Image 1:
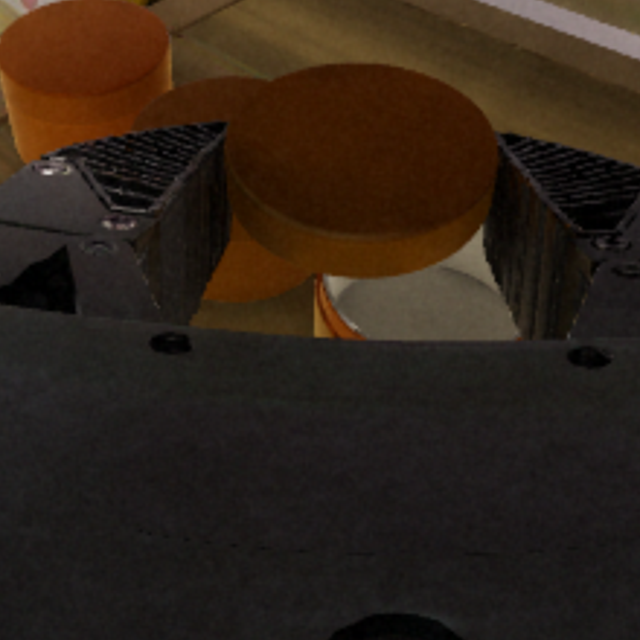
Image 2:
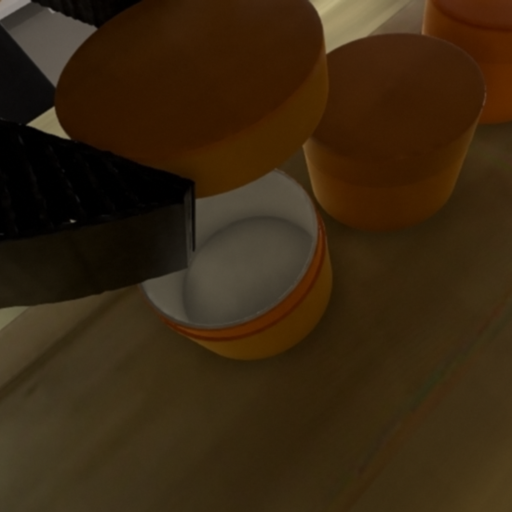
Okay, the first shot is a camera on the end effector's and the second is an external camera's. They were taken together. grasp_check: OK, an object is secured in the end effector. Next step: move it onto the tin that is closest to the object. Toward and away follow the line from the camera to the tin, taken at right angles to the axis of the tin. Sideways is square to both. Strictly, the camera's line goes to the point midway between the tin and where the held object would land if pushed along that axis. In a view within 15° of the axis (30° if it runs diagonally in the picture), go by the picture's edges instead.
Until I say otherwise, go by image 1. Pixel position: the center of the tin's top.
(436, 268)
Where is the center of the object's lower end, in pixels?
(359, 180)
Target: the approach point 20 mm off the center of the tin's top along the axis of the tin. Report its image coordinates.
(447, 204)
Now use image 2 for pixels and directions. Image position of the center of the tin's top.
(223, 236)
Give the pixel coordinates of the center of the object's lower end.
(207, 102)
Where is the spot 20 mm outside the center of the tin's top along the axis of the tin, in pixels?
(190, 186)
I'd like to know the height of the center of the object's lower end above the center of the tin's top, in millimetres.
25.6 mm
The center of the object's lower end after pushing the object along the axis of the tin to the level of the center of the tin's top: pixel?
(242, 181)
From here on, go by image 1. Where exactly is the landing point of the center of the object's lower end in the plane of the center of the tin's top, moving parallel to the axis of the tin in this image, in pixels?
(353, 264)
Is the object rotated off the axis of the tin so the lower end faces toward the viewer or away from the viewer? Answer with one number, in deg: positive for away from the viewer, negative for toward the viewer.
0
